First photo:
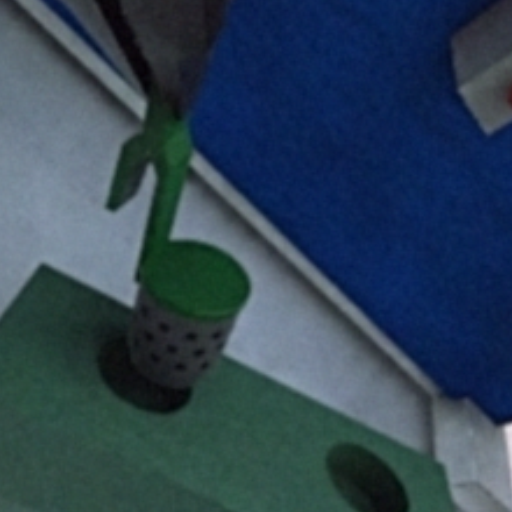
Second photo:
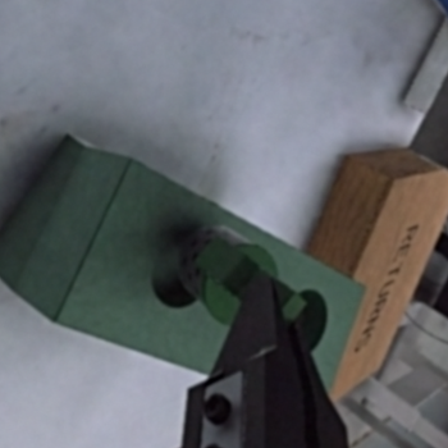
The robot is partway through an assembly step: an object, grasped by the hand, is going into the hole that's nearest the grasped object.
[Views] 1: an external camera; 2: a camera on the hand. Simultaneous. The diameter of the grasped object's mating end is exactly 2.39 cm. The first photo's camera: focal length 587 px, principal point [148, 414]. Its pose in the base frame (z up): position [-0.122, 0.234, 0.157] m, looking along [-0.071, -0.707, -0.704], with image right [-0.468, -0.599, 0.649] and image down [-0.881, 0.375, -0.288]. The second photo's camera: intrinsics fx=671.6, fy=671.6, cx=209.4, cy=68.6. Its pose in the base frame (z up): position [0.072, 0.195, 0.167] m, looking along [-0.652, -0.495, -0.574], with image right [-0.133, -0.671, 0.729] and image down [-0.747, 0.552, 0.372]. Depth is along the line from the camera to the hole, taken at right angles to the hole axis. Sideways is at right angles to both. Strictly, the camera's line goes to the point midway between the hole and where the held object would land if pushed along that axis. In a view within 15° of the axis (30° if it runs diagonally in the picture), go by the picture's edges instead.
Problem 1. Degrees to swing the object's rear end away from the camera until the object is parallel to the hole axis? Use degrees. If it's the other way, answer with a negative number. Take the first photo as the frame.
10

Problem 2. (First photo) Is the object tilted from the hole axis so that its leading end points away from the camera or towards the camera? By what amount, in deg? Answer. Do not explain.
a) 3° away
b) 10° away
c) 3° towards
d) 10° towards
b

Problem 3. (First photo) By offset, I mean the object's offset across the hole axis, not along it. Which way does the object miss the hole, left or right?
right

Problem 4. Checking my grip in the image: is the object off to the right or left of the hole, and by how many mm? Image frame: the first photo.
Right, 3.2 mm

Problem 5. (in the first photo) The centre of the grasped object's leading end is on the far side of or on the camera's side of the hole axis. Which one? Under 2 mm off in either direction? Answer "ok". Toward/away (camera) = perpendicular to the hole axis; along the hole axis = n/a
Far side

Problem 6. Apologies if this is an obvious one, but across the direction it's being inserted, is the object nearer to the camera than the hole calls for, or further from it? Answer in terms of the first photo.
further

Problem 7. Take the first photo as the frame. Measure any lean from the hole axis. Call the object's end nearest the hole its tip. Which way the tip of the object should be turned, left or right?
It should be turned to the left.
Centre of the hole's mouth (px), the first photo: [145, 373]
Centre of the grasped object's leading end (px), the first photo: [169, 358]
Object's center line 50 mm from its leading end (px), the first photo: [228, 181]
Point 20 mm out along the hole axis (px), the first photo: [180, 313]
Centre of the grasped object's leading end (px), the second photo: [205, 256]
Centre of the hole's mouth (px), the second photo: [184, 268]
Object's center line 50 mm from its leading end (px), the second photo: [280, 315]
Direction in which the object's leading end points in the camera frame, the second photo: [-0.41, -0.06, 0.91]
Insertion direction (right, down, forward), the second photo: [-0.61, -0.03, 0.79]
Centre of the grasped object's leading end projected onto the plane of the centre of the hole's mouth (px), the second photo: [200, 254]
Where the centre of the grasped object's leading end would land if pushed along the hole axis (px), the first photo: [165, 365]

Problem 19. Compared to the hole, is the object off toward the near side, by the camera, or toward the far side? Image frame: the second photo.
Toward the far side, 4.3 mm.

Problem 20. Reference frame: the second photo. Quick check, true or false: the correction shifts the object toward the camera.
True
